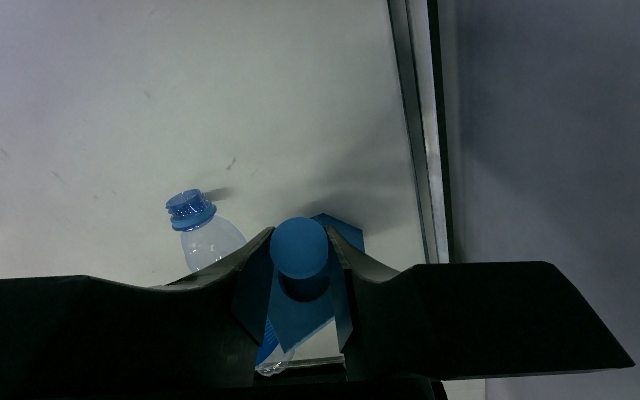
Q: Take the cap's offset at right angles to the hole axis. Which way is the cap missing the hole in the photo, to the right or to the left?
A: It's missing it to the right.
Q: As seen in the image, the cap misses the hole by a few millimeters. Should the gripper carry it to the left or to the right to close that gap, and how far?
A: To the left, 4 mm
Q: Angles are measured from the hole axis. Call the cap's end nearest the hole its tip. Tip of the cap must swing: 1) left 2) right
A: 2
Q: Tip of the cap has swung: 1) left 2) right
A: 1
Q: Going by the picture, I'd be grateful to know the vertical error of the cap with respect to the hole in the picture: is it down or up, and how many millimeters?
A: Up, 9 mm
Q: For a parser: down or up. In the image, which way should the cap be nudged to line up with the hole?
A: down
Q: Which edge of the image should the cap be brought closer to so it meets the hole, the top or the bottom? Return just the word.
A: bottom
